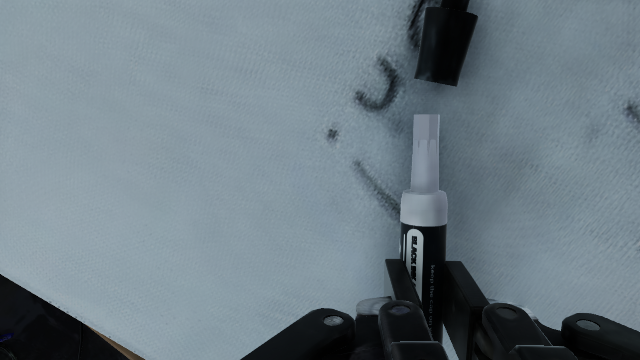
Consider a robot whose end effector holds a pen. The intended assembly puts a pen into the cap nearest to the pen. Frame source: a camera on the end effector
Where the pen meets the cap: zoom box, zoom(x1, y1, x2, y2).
zoom(340, 60, 510, 230)
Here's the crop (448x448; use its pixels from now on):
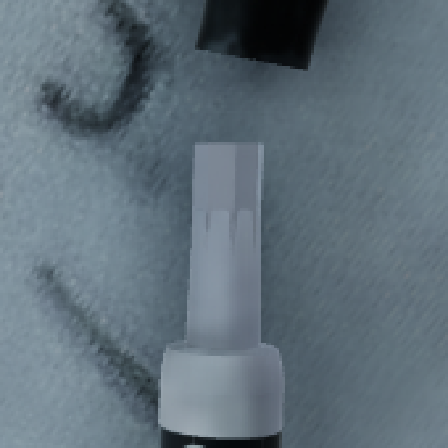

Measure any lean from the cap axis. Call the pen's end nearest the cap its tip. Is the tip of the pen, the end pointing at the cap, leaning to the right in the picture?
No

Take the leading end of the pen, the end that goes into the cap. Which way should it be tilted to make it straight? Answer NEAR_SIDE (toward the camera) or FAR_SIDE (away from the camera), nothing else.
NEAR_SIDE

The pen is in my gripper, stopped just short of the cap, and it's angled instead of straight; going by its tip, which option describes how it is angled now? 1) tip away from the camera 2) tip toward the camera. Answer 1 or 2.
1

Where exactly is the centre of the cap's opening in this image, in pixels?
[250, 59]

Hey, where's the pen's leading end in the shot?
[228, 143]

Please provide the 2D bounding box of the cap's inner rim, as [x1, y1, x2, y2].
[212, 52, 289, 66]

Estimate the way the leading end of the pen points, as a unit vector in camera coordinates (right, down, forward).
[0.00, -0.99, -0.13]

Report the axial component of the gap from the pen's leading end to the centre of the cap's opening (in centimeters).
1.13 cm

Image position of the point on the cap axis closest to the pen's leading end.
[230, 142]

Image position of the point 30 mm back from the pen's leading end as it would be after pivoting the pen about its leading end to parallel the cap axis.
[177, 355]

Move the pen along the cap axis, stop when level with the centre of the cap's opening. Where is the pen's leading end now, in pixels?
[249, 59]
